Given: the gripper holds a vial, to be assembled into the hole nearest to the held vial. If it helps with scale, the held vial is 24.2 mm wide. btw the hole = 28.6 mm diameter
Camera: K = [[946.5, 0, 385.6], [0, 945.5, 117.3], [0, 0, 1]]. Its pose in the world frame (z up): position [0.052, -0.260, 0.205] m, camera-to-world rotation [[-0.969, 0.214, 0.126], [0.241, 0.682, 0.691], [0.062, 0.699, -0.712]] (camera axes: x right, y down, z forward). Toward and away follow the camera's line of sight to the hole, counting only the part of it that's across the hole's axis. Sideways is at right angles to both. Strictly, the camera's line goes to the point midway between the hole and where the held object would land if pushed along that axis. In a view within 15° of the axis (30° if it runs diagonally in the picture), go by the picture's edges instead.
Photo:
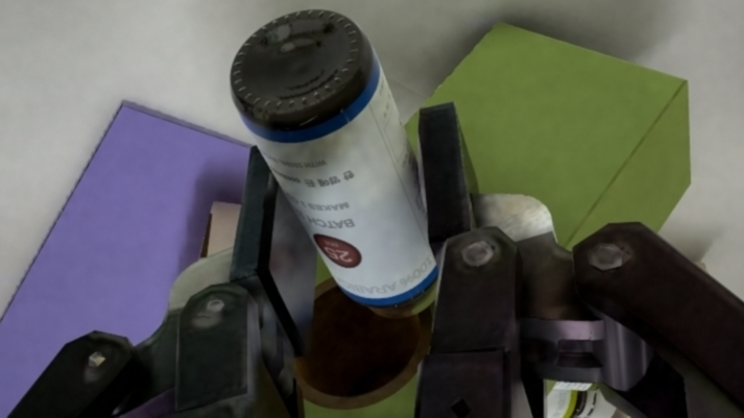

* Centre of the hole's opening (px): [355, 335]
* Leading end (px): [401, 279]
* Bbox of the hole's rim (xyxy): [291, 279, 419, 396]
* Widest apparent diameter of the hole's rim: 134 px
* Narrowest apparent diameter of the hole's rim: 110 px
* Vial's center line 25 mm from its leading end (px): [370, 214]
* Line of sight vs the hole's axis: 35°
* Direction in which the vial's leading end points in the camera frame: [0.25, 0.63, 0.74]
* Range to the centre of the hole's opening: 20.9 cm

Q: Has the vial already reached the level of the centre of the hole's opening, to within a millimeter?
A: No
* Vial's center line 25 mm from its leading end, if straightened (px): [371, 206]
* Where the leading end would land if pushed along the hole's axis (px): [410, 301]

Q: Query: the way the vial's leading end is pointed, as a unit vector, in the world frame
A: [-0.01, 1.00, -0.07]

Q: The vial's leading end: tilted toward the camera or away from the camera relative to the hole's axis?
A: Away

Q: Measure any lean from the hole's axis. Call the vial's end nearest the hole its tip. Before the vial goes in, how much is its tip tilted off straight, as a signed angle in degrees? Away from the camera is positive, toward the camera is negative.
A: +4°

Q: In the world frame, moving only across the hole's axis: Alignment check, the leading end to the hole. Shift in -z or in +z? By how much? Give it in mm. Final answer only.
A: 6 mm +z

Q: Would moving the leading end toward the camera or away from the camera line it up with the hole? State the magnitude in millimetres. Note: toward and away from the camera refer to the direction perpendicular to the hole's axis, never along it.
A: 2 mm toward

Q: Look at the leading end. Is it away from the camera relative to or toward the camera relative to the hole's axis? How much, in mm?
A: 2 mm away

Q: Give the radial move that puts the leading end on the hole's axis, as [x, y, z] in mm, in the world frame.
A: [12.7, 0.0, 5.8]

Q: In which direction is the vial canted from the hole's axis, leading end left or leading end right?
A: Right
